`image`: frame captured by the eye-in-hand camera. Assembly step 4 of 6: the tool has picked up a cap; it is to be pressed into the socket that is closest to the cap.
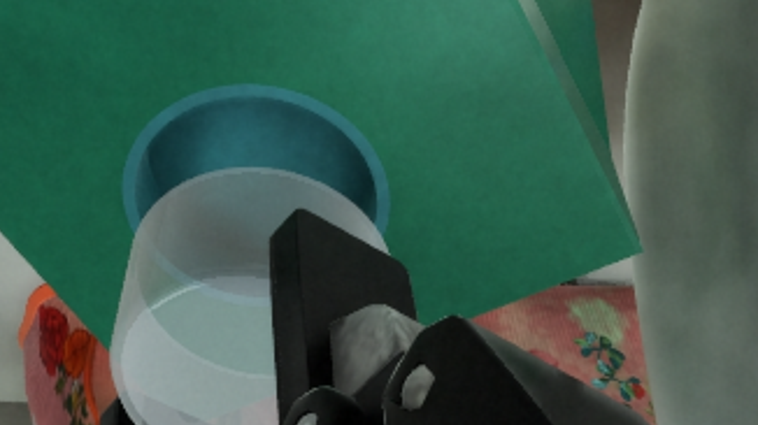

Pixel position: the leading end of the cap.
(261, 279)
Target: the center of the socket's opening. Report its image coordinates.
(255, 203)
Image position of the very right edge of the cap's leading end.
(395, 295)
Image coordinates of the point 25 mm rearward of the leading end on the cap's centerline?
(248, 380)
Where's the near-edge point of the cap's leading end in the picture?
(275, 166)
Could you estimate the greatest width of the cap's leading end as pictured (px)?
265 px
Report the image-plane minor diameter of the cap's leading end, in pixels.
210 px
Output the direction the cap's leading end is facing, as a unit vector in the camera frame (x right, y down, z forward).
[0.06, -0.58, 0.81]
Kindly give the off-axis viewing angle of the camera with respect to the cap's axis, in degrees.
38°
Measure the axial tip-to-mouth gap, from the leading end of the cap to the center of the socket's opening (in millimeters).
28.3 mm
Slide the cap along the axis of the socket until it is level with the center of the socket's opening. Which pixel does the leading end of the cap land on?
(271, 185)
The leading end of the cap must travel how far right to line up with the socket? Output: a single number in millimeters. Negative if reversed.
-2.6
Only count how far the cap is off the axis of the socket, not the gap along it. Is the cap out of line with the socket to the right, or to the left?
right
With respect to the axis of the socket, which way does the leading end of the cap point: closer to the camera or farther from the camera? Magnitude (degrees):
Farther, 1°
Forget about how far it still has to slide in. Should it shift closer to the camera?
No
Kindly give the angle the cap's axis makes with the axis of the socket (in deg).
2°
